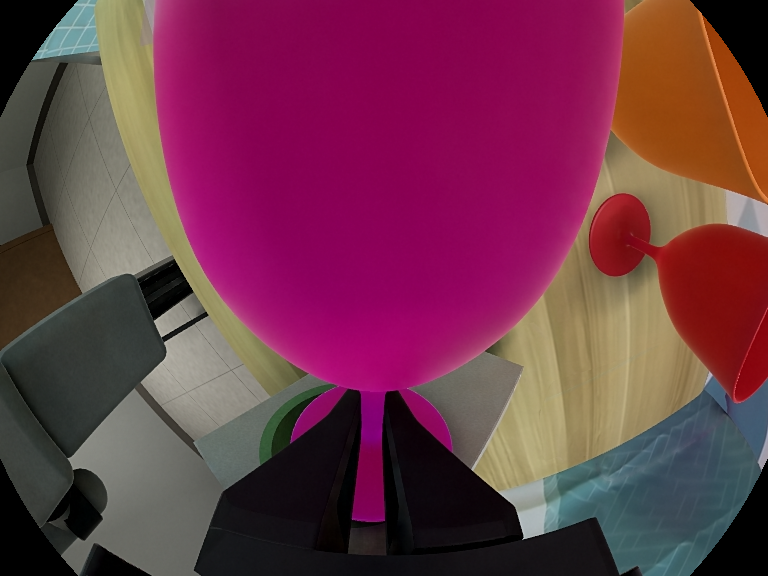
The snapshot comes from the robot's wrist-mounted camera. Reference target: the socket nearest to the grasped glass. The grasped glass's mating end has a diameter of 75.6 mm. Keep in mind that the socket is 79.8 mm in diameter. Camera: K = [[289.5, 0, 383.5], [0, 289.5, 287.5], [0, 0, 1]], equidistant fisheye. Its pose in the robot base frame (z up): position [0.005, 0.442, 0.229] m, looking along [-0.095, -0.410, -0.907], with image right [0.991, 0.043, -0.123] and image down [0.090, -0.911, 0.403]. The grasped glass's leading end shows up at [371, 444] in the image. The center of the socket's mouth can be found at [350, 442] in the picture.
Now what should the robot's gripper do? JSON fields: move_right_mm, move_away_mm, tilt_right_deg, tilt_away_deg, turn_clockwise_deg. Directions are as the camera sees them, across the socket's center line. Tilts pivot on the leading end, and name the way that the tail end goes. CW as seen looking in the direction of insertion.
{"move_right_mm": -10.2, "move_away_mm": 6.7, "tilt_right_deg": 1, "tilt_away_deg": 10, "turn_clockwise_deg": 0}

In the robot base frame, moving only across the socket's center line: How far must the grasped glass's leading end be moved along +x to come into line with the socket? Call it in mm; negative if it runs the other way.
-11

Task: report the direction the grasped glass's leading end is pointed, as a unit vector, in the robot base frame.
[-0.02, -0.98, -0.17]

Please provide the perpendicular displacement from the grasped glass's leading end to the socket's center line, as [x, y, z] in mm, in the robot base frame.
[-11.3, 0.0, -4.5]

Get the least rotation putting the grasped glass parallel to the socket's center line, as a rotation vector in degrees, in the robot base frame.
[-10, 0, 1]
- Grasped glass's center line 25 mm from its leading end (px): [372, 419]
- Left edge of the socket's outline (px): [272, 438]
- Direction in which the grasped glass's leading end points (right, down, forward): [-0.04, 0.83, 0.56]
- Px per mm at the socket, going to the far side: 1.6
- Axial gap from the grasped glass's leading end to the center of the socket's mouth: 8 mm
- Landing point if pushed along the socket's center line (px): [371, 453]
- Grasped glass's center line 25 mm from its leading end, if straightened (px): [372, 411]
